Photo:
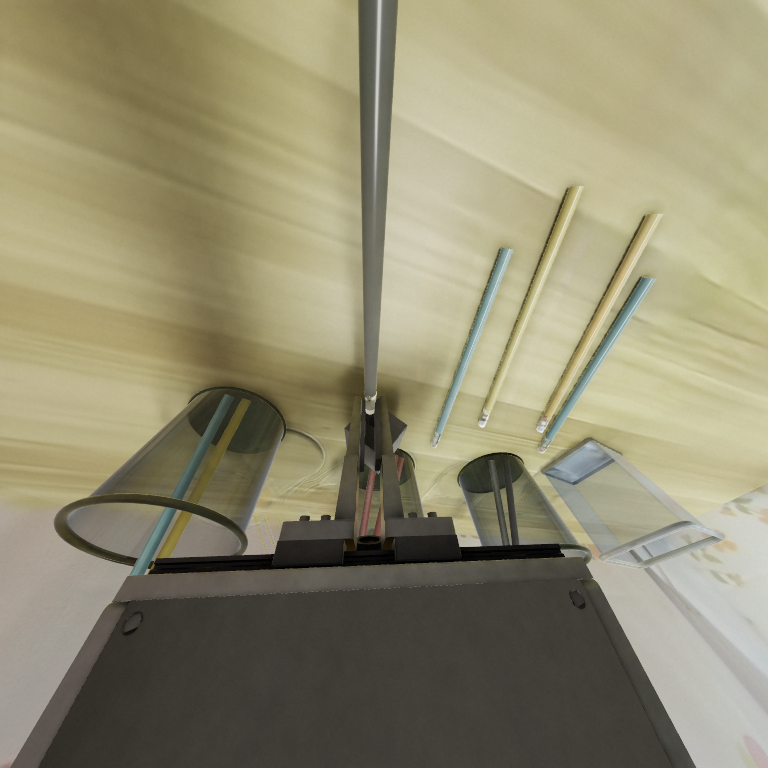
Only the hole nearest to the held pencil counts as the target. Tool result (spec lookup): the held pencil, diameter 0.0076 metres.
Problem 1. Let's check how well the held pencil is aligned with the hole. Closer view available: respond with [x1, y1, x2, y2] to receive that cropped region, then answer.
[330, 370, 430, 470]
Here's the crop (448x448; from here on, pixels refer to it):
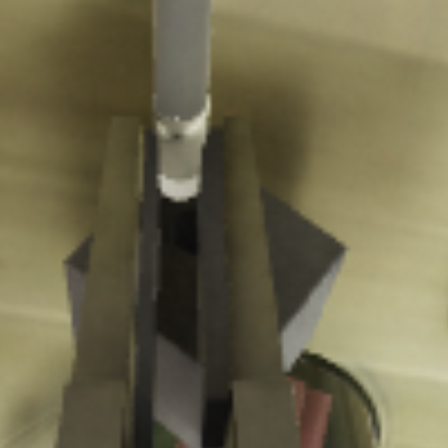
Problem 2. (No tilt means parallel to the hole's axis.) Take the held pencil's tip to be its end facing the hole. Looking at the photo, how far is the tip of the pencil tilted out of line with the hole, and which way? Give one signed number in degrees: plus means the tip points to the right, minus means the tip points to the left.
2°
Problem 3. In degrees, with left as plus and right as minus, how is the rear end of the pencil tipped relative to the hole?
+2°
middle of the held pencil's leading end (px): (179, 183)
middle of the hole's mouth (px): (196, 230)
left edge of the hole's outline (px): (170, 228)
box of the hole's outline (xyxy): [171, 208, 220, 253]
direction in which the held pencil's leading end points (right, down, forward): [-0.06, 0.59, 0.80]
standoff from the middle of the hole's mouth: 18.0 mm
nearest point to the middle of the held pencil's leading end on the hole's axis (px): (202, 178)
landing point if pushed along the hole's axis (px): (175, 235)
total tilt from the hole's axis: 2°
